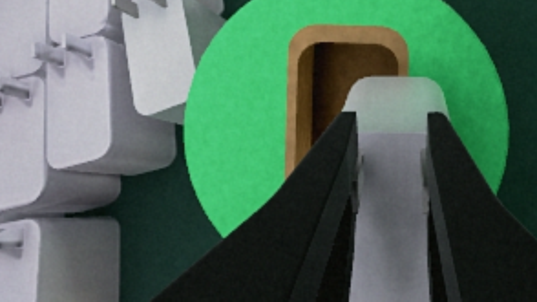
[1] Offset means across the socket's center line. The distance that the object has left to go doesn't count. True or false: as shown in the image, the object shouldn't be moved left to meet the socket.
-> False
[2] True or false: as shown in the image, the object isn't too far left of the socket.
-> True
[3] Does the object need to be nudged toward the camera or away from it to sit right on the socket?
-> Toward it
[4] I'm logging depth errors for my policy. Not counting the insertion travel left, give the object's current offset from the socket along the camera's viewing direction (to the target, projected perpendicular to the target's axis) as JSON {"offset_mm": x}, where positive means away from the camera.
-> {"offset_mm": 4.0}
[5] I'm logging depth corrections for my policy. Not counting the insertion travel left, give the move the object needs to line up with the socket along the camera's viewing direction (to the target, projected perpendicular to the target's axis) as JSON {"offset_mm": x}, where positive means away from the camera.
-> {"offset_mm": -4.0}
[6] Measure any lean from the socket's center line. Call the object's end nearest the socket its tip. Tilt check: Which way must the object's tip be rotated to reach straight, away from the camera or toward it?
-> The tip must be rotated 1.6° away from the camera.
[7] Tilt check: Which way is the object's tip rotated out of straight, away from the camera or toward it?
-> The tip is rotated 1.6° toward the camera.
